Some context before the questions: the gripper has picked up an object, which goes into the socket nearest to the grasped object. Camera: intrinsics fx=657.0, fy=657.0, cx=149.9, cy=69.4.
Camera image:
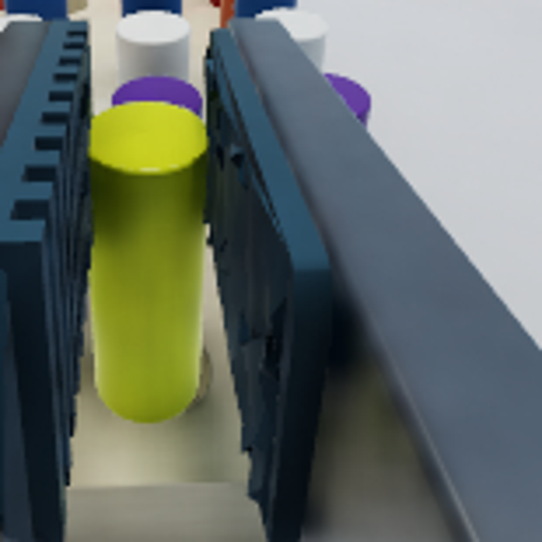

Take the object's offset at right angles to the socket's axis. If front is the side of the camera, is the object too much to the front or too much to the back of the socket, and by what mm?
Too much to the front, 2 mm.

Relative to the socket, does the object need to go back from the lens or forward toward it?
Back from the lens, 2 mm.

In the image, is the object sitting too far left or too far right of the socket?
Left

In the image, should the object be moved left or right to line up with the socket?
Right
